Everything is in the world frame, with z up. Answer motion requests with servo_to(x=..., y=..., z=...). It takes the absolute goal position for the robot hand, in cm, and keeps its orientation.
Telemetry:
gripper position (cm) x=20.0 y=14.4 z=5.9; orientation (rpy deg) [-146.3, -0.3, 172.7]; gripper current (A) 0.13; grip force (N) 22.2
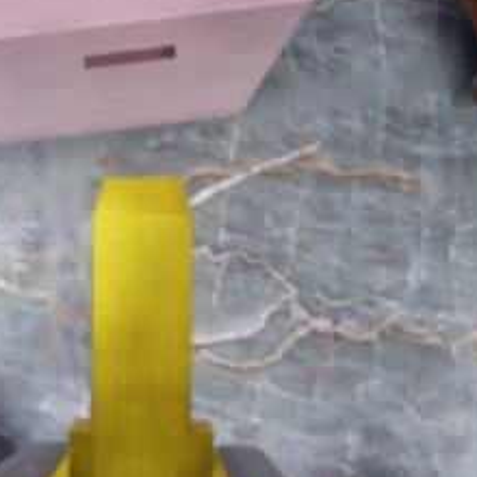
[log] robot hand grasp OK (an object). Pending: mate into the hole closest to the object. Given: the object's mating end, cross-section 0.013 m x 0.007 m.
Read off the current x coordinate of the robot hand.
20.0 cm
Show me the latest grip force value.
22.2 N
